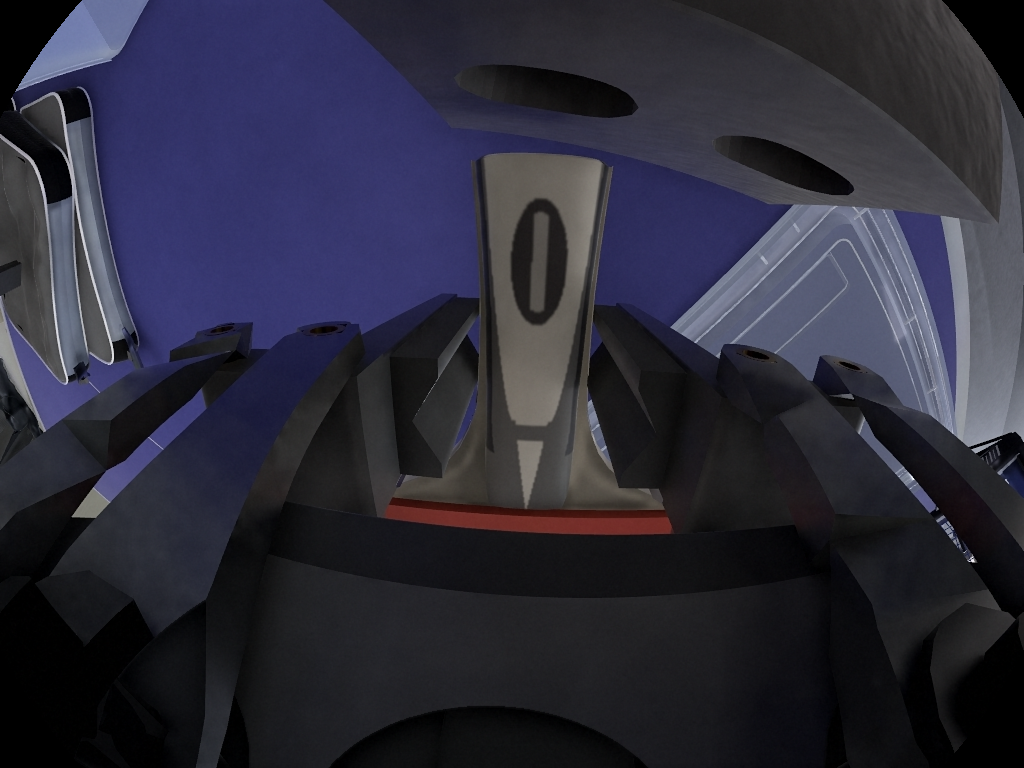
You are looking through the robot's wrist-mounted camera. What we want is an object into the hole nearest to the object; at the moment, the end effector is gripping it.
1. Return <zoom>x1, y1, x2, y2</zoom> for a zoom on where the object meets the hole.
<zoom>260, 0, 860, 600</zoom>
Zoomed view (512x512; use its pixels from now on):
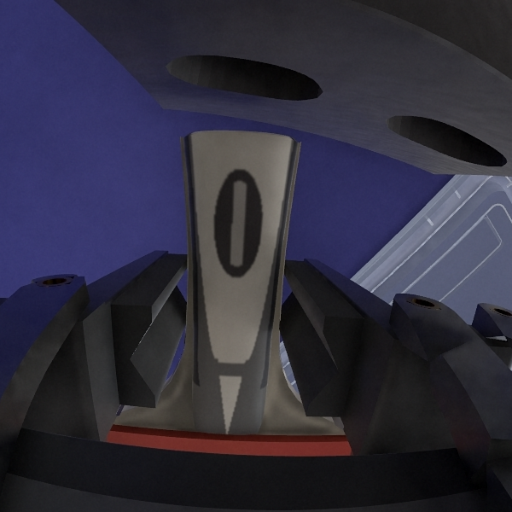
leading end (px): (240, 138)
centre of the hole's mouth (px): (244, 78)
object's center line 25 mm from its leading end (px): (237, 220)
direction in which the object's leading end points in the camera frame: [0.03, -0.93, -0.36]
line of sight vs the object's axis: 79°
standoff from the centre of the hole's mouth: 13.8 mm
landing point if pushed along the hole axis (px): (248, 95)
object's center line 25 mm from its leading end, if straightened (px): (226, 218)

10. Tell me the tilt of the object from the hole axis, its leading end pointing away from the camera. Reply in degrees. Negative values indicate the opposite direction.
+2

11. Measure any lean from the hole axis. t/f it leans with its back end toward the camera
true

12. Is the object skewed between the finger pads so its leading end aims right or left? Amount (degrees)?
1° left

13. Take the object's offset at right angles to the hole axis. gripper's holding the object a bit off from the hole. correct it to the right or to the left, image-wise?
to the left

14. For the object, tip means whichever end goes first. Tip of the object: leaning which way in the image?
Left

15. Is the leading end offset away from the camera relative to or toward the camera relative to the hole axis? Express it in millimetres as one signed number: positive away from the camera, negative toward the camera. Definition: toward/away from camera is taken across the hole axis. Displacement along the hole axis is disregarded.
+15.7
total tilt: 8°
